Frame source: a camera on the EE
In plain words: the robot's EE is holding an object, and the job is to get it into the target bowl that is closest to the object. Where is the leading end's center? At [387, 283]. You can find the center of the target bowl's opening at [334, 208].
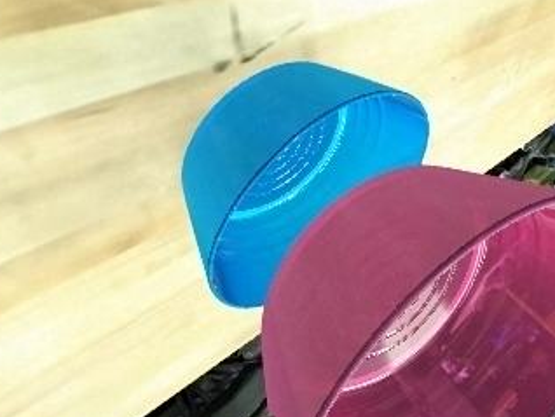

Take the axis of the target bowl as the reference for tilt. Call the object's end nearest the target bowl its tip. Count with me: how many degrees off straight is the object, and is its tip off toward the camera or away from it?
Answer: 22 degrees, away from the camera.
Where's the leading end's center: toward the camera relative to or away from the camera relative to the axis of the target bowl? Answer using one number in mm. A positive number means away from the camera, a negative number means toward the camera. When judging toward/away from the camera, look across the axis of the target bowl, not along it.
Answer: -15.5
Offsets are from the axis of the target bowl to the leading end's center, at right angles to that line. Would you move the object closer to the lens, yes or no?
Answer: No
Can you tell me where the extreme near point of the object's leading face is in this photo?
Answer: [315, 213]
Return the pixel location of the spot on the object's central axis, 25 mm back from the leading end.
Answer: [432, 331]
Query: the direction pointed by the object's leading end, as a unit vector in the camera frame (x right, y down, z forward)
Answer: [-0.53, -0.38, 0.76]
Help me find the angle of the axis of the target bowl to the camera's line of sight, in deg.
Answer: 64
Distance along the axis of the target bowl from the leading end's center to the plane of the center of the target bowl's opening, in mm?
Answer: 43.9 mm
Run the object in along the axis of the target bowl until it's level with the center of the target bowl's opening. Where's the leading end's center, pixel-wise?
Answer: [313, 205]
